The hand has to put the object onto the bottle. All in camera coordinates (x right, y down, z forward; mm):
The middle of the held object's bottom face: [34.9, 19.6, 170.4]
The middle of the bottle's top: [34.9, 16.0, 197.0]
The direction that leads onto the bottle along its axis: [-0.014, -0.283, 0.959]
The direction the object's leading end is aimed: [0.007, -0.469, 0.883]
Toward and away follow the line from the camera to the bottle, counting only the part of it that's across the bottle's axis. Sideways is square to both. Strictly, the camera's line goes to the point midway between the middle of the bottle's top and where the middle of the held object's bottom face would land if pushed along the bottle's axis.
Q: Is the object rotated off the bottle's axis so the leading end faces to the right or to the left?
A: Right
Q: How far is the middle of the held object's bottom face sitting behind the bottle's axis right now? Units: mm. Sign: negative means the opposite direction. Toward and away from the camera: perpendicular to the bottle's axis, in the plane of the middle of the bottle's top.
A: -3.8
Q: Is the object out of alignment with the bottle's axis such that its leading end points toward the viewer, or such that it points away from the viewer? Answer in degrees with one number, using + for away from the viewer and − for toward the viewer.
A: -10
